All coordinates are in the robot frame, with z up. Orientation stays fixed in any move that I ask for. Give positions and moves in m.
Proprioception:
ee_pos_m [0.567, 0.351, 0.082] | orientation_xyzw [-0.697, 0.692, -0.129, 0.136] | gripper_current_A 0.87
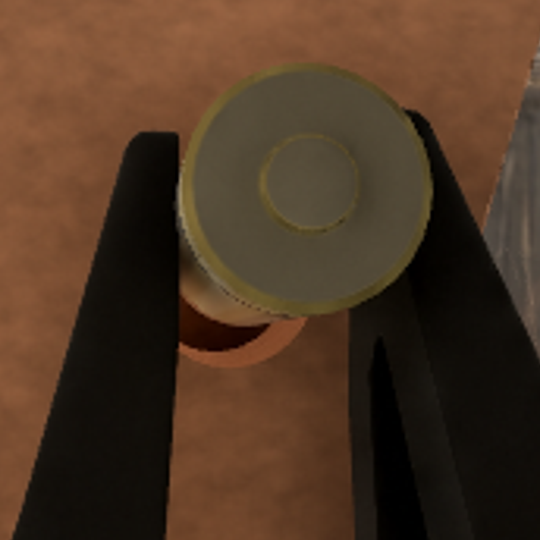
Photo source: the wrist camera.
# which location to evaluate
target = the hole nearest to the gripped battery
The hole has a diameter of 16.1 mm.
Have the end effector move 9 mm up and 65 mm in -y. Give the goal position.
[0.567, 0.286, 0.091]
